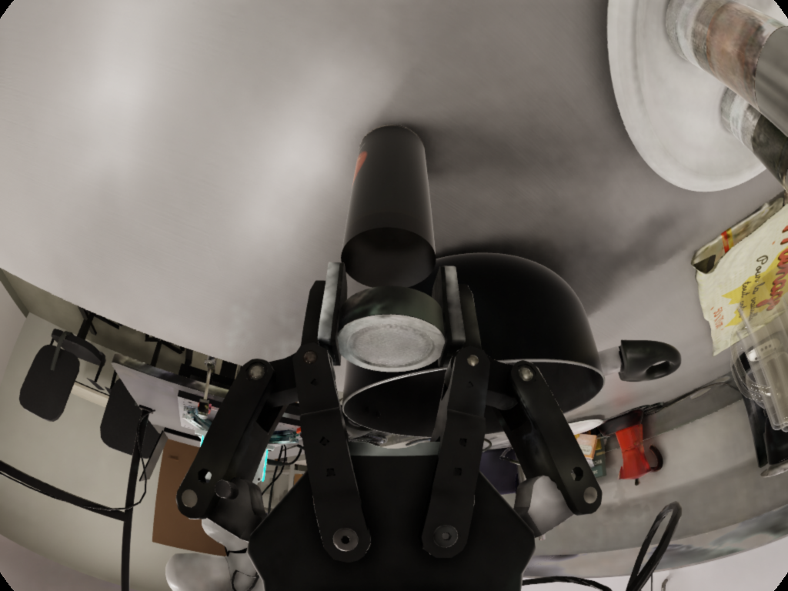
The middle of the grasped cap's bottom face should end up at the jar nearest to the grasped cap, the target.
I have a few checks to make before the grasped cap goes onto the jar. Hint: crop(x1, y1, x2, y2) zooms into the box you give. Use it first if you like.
crop(280, 170, 500, 390)
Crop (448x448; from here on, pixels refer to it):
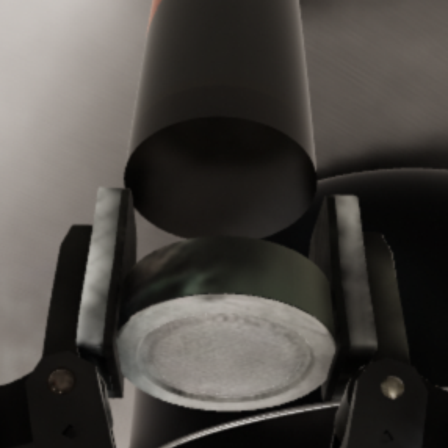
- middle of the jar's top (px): (220, 187)
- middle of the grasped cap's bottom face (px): (226, 304)
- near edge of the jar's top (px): (221, 116)
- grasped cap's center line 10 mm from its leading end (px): (225, 349)
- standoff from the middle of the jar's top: 26 mm
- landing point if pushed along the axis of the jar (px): (228, 199)
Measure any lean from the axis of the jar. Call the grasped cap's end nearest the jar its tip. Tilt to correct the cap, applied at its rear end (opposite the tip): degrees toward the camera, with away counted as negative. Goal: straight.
-4°
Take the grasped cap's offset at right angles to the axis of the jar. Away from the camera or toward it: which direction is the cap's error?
Away from the camera.
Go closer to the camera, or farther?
Closer.
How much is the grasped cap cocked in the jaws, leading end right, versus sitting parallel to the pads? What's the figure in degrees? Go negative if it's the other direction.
1
